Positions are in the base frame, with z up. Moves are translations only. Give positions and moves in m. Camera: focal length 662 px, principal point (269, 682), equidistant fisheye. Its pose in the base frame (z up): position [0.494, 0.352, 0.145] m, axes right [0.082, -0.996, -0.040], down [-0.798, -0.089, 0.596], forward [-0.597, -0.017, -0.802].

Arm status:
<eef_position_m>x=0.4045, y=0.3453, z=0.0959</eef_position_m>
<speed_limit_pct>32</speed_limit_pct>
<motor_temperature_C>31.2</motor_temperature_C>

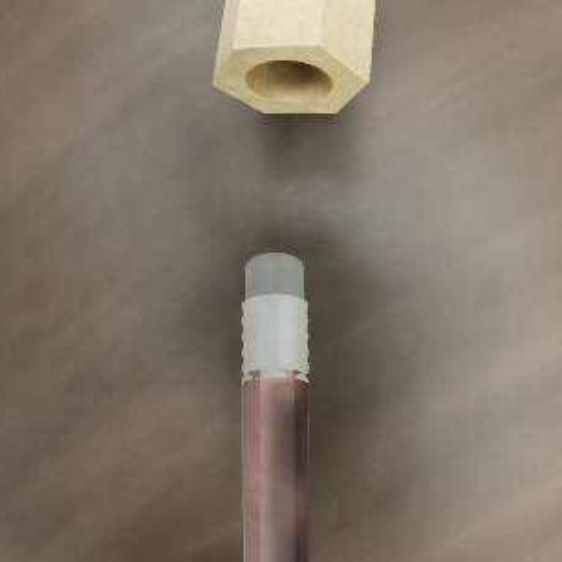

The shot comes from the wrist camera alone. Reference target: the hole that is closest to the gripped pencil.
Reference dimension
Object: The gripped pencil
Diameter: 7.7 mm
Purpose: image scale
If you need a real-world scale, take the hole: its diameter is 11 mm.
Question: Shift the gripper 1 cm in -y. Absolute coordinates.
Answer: x=0.4045, y=0.3353, z=0.0959
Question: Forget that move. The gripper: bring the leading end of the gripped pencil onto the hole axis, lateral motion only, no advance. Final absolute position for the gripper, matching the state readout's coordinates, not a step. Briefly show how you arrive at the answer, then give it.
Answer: Now at x=0.4045, y=0.3453, z=0.0959
Move by x=0.0000, y=0.0006, z=-0.0001
x: 0.4045 + 0.0000 = 0.4045
y: 0.3453 + 0.0006 = 0.3459
z: 0.0959 - 0.0001 = 0.0958
Answer: x=0.4045, y=0.3459, z=0.0958
